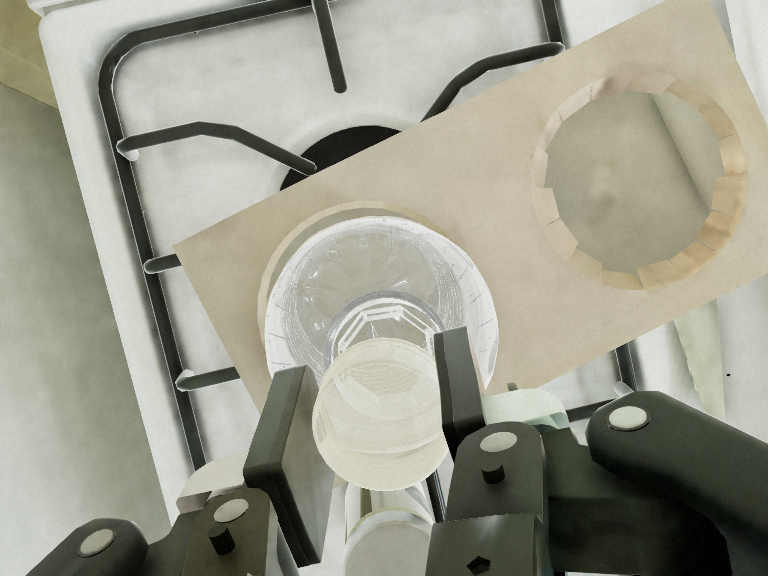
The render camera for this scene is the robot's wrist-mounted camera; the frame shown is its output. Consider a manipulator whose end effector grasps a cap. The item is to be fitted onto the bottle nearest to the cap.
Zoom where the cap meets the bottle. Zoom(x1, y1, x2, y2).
zoom(190, 246, 520, 576)
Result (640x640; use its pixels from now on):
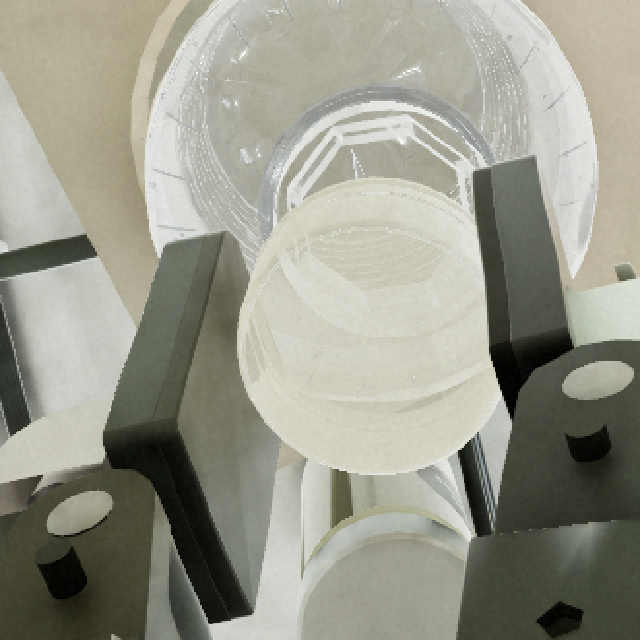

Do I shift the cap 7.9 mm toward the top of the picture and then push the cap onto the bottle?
Not yet. Swing the cap's tail end 6° to the right and 9° toward the top of the picture, pivoting on its leading end. Then make that move, and push it straight on.

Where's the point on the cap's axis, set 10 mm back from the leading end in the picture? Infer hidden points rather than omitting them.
(374, 340)

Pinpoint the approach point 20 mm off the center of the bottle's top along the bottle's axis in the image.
(400, 255)

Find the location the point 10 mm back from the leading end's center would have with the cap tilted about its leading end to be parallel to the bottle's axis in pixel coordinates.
(385, 325)

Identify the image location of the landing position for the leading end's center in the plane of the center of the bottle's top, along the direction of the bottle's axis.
(378, 296)
